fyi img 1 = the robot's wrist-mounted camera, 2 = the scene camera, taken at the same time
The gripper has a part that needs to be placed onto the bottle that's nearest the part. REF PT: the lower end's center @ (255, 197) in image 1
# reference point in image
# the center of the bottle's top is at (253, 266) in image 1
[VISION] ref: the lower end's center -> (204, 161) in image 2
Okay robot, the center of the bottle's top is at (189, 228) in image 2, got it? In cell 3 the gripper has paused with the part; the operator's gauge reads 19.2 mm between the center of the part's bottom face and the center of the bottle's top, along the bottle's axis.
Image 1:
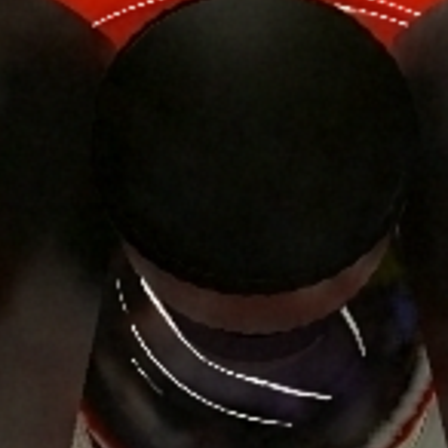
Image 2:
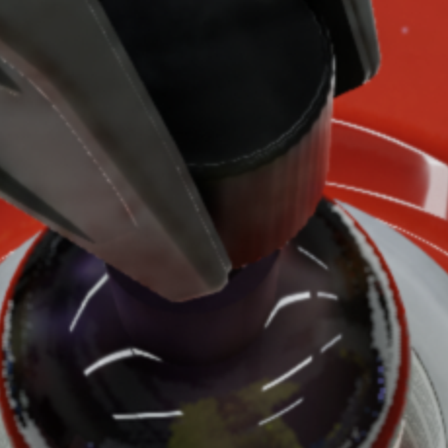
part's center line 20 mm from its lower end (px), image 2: (200, 61)
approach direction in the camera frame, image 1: [0.03, 0.39, 0.92]
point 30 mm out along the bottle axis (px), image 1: (257, 194)

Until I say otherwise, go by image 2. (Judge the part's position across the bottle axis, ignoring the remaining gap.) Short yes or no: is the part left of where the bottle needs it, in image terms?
No

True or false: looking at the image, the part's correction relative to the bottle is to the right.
False
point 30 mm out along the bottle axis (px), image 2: (178, 98)
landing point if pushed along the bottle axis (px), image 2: (208, 239)
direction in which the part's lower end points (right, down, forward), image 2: [0.06, 0.48, 0.87]
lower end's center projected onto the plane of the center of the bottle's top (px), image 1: (253, 242)
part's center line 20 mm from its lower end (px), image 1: (255, 127)

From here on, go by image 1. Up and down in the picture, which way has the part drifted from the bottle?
Up

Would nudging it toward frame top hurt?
Yes
